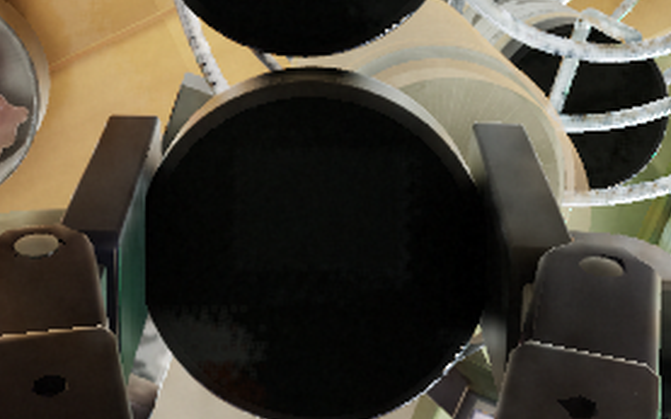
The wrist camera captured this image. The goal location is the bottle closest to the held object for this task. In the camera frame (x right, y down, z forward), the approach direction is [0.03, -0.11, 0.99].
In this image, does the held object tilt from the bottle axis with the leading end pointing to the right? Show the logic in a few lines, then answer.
Leading end at (312, 229)
10 mm back along its center line: (311, 252)
If it were straight, that would be at (316, 255)
The difference has a component of 3.8 px to the left
At about 7.81 px/mm, that's 3.8 / 7.81 = 0.5 mm
Its rear end leans asin(0.5 / 10) = 3° that way, so its leading end points to the right
Final answer: Yes
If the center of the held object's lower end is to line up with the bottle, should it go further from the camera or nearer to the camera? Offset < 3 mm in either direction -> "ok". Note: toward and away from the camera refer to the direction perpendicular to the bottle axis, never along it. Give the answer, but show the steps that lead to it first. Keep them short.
Leading end at (312, 229), bottle at (438, 186)
Gap along the axis ≈ 23.3 mm
Pushed straight on, it lands at (305, 179)
Its miss has a component of 46.9 px nearer to the camera
Scale that way ≈ 6.26 px/mm
Offset = 46.9 / 6.26 = 7.5 mm
Final answer: Further
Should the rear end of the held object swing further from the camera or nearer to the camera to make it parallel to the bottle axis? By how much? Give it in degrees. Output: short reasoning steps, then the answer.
Leading end at (312, 229)
10 mm back along its center line: (311, 252)
If it were straight, that would be at (316, 255)
The difference has a component of 4.3 px nearer to the camera
At about 7.61 px/mm, that's 4.3 / 7.61 = 0.6 mm
Its rear end leans asin(0.6 / 10) = 3° that way, so its leading end points further from the camera
Final answer: Further, 3°
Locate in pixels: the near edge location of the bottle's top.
(400, 73)
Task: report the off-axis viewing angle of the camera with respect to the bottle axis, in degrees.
19°
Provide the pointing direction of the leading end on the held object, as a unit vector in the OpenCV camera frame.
[0.10, -0.07, 0.99]
